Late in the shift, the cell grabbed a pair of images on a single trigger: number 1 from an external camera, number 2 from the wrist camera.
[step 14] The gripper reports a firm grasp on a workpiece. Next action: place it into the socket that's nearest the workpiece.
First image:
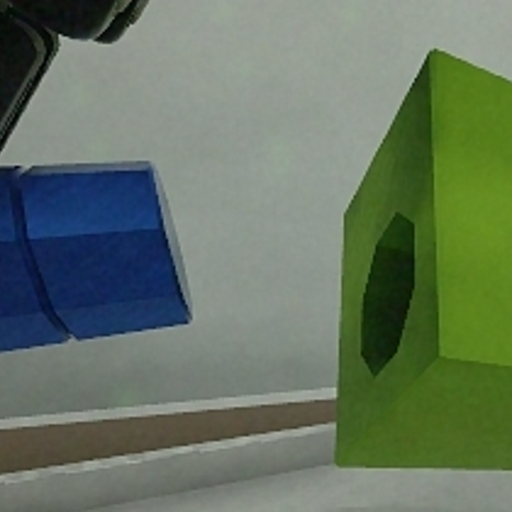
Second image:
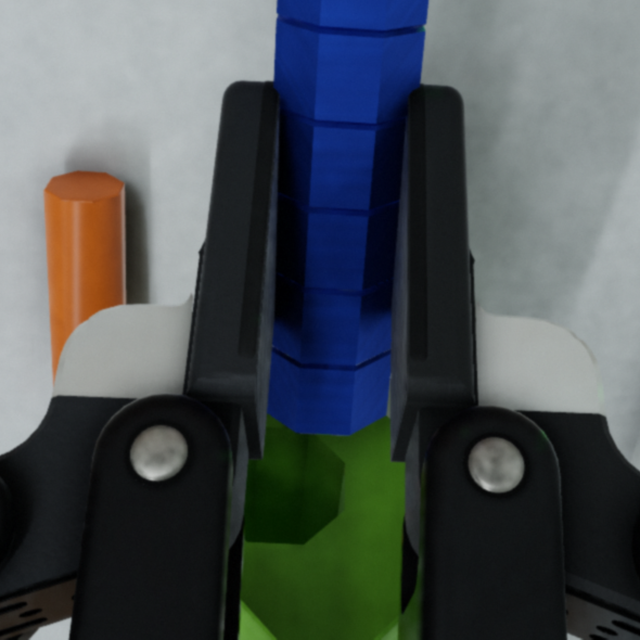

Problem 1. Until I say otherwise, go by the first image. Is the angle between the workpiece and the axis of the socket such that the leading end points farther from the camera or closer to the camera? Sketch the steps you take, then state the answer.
If it were straight, the workpiece would be seen about 89° from end-on
It's seen about 93° from end-on
Its rear end leans 93 - 89 = 4° farther from the camera, so its leading end points closer to the camera
Final answer: closer
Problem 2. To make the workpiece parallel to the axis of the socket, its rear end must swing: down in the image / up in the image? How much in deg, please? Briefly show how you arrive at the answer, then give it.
Leading end at [174, 242]
10 mm back along its center line: [50, 254]
If it were straight, that would be at [46, 218]
The difference has a component of 35.2 px down in the image
At about 10.34 px/mm, that's 35.2 / 10.34 = 3.4 mm
Its rear end leans asin(3.4 / 10) = 20° that way, so its leading end points up in the image
Final answer: 20° up
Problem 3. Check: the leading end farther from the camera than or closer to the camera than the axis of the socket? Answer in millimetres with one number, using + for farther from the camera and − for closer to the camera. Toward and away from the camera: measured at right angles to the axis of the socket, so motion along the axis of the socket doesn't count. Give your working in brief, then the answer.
The first image: leading end at [174, 242], socket at [385, 293]
The second image: leading end at [323, 399], socket at [279, 482]
Let g be the gap along the axis, d the offset away from the first image's camera, and s the offset downward in the first image
s ≈ -1.2 mm
In the first image it looks 21.3 mm out along the axis: 0.96 g + 0.27 d = 21.3
In the second image it looks 5.0 mm across the axis (right is positive): 0.98 d - 0.22 s = 5.0
Solving: g = 20.8 mm, d = 4.8 mm
Final answer: 4.8
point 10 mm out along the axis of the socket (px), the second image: [282, 443]
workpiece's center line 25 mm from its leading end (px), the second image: [336, 223]
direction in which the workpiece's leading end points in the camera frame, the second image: [-0.07, 0.91, 0.40]
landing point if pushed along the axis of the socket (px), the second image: [314, 485]
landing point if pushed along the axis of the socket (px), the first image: [376, 281]
